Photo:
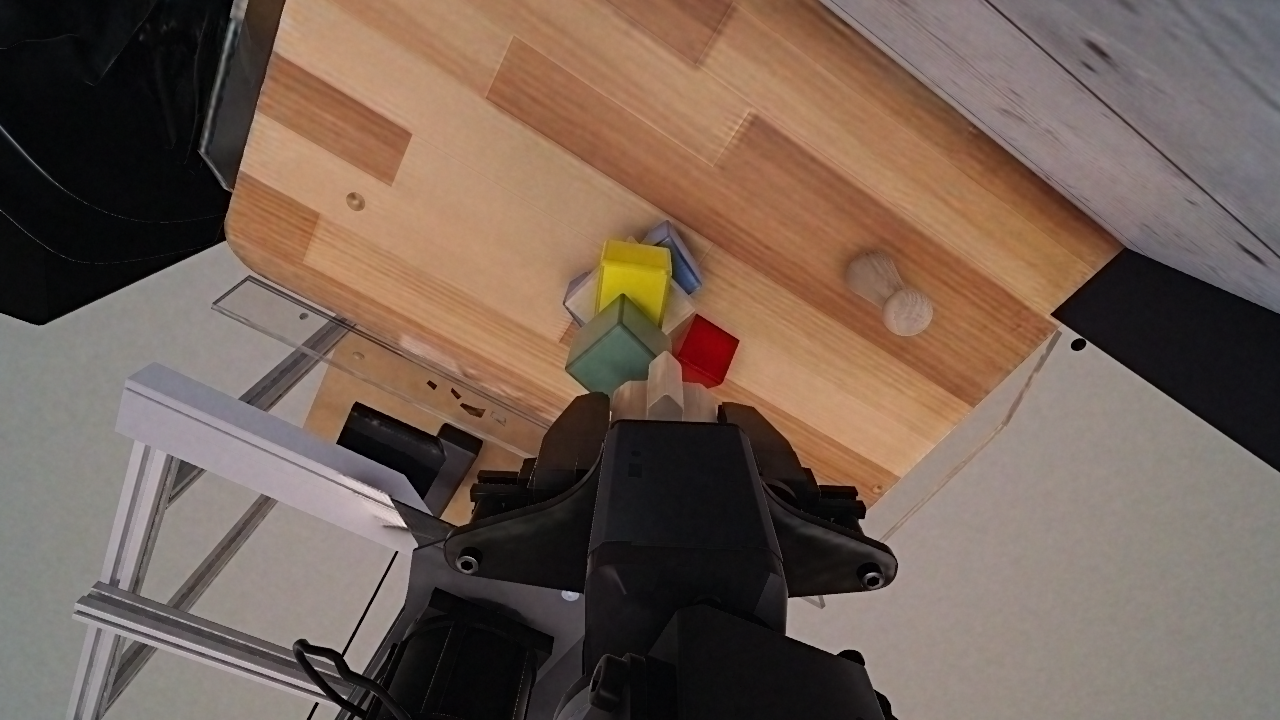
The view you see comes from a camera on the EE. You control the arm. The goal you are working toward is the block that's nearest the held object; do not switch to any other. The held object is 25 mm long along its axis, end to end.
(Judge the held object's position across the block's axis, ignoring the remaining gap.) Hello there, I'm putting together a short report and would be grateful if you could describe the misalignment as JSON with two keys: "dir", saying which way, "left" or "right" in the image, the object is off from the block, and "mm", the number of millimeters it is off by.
{"dir": "right", "mm": 16}

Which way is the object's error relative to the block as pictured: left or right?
Right

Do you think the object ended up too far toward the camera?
Yes

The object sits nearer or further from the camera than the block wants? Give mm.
Nearer, 4 mm.

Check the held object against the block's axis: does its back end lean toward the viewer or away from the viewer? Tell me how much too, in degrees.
2° away

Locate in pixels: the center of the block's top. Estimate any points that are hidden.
[618, 373]

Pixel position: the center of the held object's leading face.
[663, 394]

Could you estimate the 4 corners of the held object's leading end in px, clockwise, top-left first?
[611, 392], [666, 349], [715, 396], [661, 435]

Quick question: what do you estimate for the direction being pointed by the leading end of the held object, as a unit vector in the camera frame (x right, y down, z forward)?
[0.03, -0.51, 0.86]

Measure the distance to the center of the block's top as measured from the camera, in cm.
21.7 cm

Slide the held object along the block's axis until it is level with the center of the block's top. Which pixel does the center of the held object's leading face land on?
[662, 366]

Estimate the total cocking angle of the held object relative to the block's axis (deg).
2
